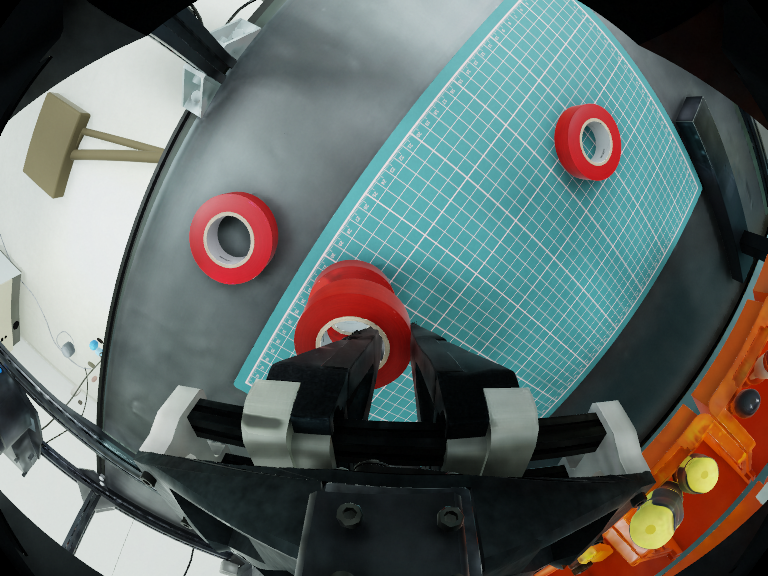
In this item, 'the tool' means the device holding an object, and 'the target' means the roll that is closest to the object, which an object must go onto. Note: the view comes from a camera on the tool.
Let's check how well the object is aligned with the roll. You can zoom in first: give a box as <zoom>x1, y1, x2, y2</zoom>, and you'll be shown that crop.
<zoom>250, 180, 450, 380</zoom>
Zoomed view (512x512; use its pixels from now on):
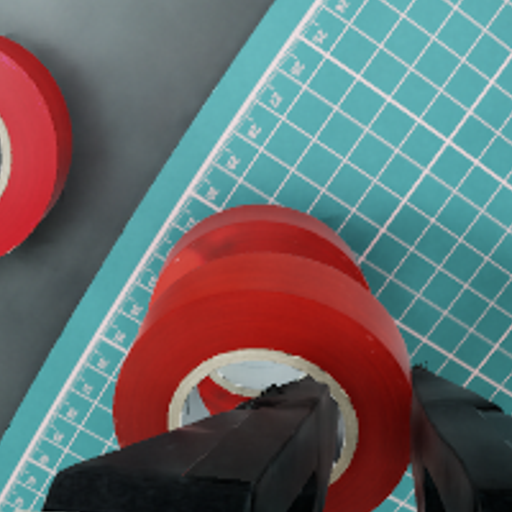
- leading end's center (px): [270, 380]
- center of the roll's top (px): [261, 335]
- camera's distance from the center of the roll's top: 21.1 cm
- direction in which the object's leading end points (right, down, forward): [0.00, -0.42, 0.91]
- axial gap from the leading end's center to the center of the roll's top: 37.7 mm
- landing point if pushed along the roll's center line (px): [266, 312]
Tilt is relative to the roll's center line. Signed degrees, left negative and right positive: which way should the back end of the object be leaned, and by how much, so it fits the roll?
+6°
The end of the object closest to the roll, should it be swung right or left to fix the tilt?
It should be swung left.
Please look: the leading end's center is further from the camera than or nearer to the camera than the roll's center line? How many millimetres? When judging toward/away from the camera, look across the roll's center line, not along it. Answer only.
nearer, 6.5 mm
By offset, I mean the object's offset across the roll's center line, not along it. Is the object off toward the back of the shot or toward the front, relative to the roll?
Toward the front
